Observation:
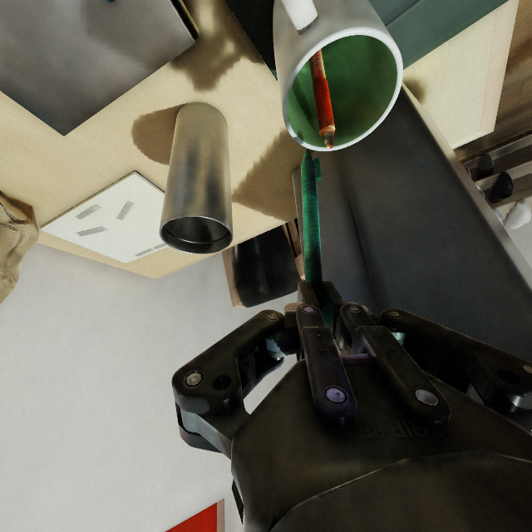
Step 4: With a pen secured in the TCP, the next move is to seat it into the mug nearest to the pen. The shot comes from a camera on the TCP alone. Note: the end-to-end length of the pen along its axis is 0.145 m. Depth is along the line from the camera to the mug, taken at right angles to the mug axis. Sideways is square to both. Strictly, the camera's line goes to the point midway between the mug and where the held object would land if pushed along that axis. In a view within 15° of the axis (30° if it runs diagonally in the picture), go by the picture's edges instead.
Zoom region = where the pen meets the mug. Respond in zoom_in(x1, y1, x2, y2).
zoom_in(170, 0, 420, 250)
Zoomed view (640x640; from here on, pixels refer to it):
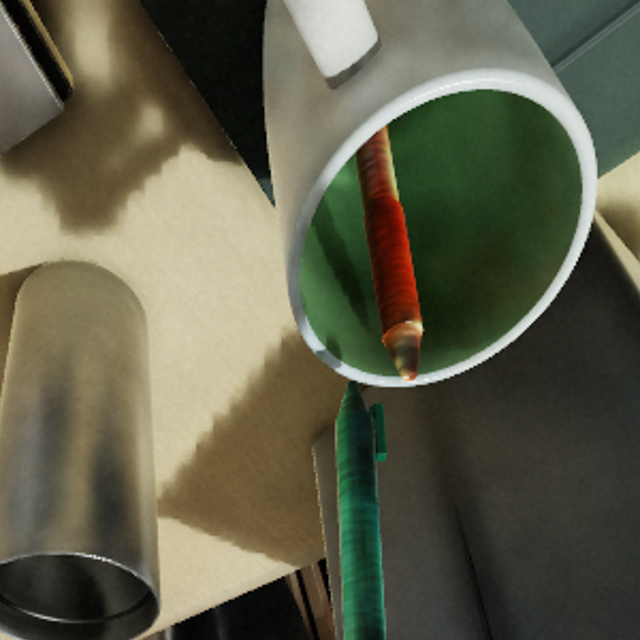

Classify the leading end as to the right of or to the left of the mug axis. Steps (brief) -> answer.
Leading end at [352, 383], mug at [435, 263]
Gap along the axis ≈ 14.7 mm
Pushed straight in, it lands at [345, 351]
Its miss has a component of 110.8 px left
Scale that way ≈ 3.55 px/mm
Offset = 110.8 / 3.55 = 31.2 mm
So: Left

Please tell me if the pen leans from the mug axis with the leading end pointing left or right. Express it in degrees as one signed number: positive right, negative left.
+8

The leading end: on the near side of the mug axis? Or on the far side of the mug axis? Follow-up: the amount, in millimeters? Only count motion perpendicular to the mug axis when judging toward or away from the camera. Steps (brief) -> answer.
Leading end at [352, 383], mug at [435, 263]
Gap along the axis ≈ 14.7 mm
Pushed straight in, it lands at [345, 351]
Its miss has a component of 44.1 px to the far side
Scale that way ≈ 2.88 px/mm
Offset = 44.1 / 2.88 = 15.3 mm
So: 15.3 mm to the far side

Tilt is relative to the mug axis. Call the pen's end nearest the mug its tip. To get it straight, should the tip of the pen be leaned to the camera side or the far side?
Lean it 8° to the far side.

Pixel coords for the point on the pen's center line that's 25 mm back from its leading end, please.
[355, 453]

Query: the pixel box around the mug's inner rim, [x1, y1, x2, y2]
[298, 90, 585, 380]

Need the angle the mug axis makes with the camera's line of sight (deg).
36

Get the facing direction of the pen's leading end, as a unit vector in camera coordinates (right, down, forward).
[0.00, -0.97, 0.25]

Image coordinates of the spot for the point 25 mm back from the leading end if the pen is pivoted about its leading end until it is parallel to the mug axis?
[364, 442]
